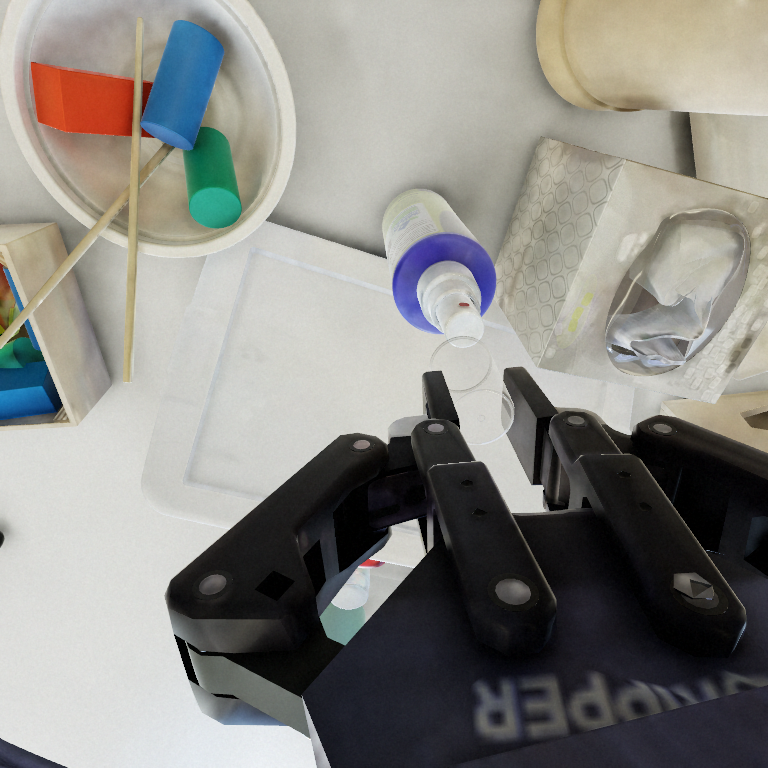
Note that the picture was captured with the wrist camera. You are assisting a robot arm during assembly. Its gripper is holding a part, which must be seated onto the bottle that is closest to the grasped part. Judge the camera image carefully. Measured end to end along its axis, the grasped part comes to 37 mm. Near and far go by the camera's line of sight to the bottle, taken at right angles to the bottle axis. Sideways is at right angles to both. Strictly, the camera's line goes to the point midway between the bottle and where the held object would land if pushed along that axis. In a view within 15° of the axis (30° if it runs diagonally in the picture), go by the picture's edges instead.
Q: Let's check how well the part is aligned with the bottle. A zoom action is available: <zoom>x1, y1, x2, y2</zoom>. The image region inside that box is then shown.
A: <zoom>360, 270, 530, 440</zoom>
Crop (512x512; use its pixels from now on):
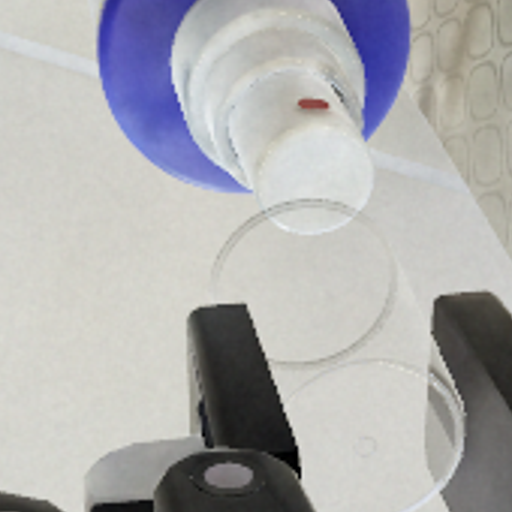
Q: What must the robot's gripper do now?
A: Shift the part 6.3 mm to the right and 3.2 mm toward the viewer. Then slide it straight on.
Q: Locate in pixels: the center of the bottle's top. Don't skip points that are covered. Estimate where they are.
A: [315, 181]
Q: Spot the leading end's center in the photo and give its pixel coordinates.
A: [303, 285]
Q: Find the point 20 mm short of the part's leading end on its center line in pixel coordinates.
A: [334, 365]
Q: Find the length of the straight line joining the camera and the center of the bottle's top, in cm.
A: 20.8 cm
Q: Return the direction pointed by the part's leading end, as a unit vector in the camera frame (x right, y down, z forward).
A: [-0.04, -0.47, 0.88]
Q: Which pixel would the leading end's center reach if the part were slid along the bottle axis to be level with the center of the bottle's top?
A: [278, 220]
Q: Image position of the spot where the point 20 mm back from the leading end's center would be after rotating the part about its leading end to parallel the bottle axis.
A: [334, 367]
